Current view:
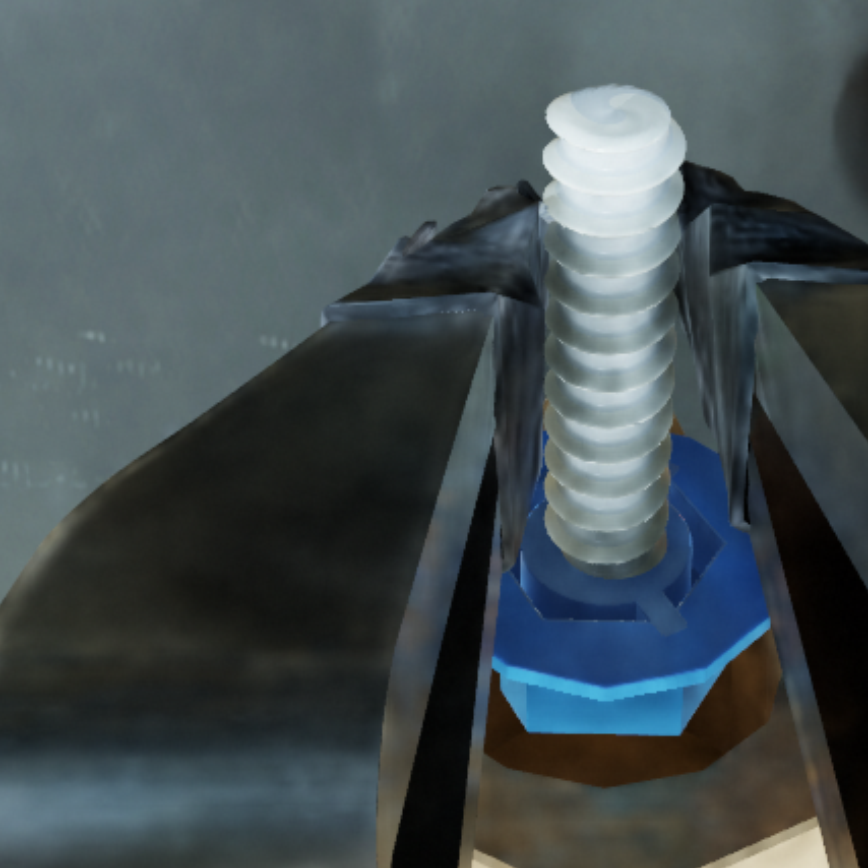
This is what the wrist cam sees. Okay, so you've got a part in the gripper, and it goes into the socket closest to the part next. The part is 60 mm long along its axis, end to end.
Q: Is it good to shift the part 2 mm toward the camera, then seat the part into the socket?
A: No. That move goes the wrong way. Swing the part's rear end 10° away from the camera, pivoting on its leading end. Move the part 2 mm away from the camera. Then guide it straight in.
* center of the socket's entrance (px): (605, 658)
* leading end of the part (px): (603, 636)
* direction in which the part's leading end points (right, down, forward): [0.00, 0.86, 0.51]
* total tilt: 10°
